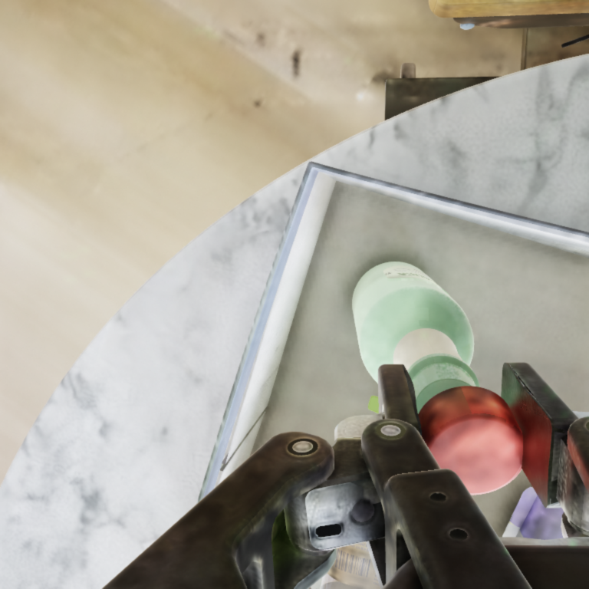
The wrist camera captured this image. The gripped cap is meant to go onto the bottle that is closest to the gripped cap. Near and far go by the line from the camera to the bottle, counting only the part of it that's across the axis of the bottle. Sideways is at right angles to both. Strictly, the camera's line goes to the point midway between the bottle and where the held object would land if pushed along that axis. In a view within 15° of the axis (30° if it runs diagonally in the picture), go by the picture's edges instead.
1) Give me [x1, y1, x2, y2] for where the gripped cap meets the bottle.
[380, 330, 550, 500]
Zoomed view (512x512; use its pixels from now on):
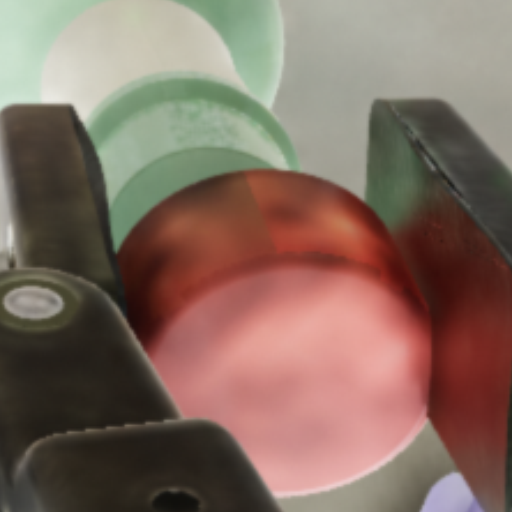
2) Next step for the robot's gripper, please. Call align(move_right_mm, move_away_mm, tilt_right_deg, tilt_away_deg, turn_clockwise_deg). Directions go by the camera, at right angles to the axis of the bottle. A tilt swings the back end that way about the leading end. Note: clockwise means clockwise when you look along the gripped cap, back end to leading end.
align(-2.3, -0.1, 1, -15, 0)
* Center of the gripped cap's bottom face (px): (252, 289)
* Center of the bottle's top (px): (210, 251)
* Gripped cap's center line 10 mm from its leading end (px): (279, 358)
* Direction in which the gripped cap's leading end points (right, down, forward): [0.03, -0.39, 0.92]
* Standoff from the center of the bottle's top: 12 mm
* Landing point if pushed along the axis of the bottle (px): (233, 244)
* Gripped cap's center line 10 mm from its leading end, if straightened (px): (270, 331)
